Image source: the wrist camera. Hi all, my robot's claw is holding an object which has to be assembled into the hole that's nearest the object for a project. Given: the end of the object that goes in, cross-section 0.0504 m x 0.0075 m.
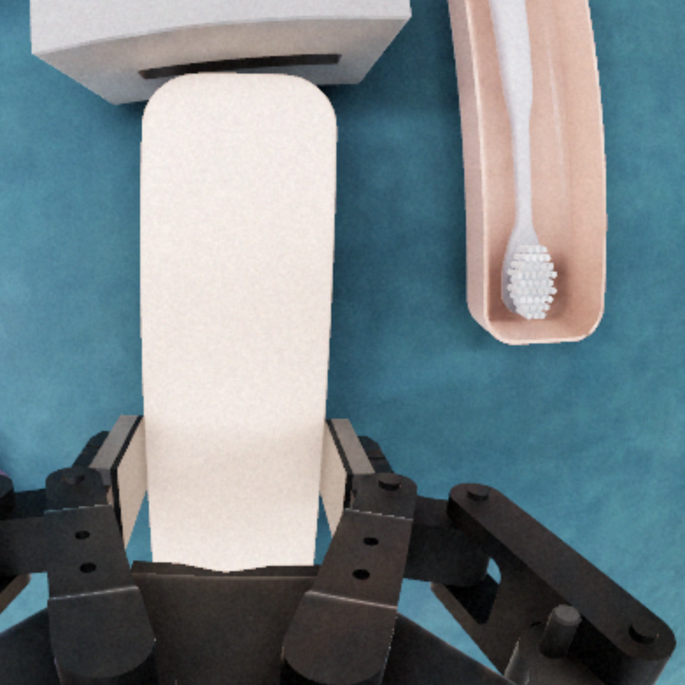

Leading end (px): [240, 75]
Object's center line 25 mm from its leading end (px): [238, 166]
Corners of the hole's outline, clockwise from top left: [135, 70], [343, 53], [337, 64], [144, 80]
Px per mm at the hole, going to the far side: 0.9
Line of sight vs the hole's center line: 75°
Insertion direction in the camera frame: [-0.08, -0.95, -0.29]
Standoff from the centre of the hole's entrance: 4.2 mm
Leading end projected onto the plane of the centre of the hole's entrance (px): [238, 61]
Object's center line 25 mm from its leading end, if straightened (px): [247, 166]
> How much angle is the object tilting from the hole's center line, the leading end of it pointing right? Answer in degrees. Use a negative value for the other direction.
5
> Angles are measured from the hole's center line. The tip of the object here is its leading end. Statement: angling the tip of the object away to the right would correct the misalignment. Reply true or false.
false
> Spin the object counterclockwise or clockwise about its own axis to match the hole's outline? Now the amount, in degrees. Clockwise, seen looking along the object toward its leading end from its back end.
2° counterclockwise
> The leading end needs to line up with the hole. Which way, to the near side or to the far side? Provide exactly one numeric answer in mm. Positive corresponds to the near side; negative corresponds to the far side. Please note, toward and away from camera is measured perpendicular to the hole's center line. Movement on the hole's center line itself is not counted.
-3.0
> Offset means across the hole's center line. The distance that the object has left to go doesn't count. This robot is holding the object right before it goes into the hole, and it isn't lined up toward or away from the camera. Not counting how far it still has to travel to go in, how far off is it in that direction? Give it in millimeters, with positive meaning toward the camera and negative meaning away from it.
+3.0 mm
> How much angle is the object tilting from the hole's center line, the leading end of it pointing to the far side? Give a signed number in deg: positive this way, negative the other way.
2
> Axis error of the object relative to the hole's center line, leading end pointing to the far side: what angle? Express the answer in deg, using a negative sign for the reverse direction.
2
